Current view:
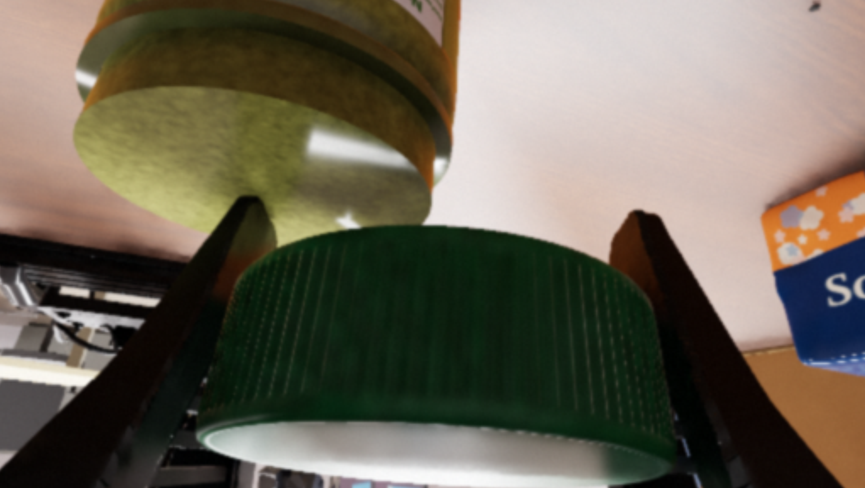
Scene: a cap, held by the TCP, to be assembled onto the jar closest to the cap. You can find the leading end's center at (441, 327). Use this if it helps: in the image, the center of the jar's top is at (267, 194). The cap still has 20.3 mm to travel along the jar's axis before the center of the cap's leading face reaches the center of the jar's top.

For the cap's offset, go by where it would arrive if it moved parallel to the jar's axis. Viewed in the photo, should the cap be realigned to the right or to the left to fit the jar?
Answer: Left
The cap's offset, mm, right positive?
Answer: 32.6 mm
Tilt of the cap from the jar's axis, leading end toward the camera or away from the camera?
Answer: Away
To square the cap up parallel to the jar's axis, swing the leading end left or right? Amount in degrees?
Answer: 1° left
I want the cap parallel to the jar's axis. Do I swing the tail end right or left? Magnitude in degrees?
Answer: 1° right
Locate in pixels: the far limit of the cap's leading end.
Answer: (408, 376)
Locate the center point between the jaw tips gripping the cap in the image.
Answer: (445, 222)
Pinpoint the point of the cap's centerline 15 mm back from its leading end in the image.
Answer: (435, 425)
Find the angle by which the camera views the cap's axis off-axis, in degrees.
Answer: 70
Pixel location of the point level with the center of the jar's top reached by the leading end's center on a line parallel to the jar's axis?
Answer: (448, 216)
